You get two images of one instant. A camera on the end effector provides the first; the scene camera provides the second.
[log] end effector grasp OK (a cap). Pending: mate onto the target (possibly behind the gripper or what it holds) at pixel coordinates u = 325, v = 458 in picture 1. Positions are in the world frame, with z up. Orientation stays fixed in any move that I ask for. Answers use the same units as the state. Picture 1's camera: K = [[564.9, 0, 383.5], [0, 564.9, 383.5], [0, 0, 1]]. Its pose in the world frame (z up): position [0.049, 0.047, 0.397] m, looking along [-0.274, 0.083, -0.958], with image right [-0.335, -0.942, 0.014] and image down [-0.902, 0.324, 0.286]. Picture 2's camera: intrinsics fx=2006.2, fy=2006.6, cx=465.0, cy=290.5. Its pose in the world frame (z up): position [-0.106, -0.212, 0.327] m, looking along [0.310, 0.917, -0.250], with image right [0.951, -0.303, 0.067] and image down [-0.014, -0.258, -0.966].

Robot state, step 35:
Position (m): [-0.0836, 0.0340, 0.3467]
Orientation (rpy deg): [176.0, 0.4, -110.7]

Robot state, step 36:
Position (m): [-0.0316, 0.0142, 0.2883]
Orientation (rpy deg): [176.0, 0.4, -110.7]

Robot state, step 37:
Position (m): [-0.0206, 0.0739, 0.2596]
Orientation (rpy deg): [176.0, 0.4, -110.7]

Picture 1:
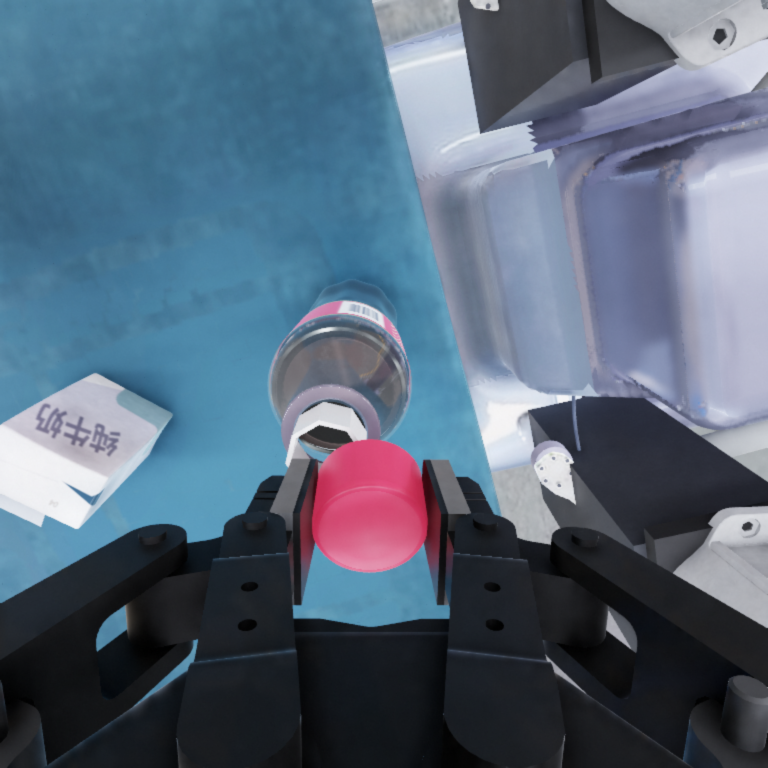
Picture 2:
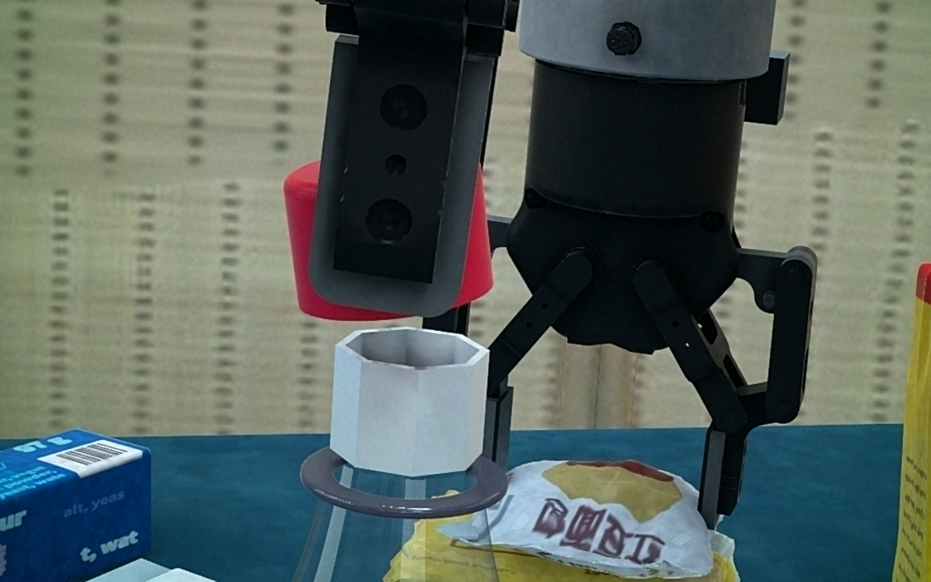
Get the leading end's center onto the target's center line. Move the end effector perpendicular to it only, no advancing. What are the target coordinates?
[-0.0137, 0.0859, 0.2596]
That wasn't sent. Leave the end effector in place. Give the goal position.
[-0.0206, 0.0739, 0.2596]
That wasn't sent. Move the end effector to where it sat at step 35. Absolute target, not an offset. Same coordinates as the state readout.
[-0.0836, 0.0340, 0.3467]
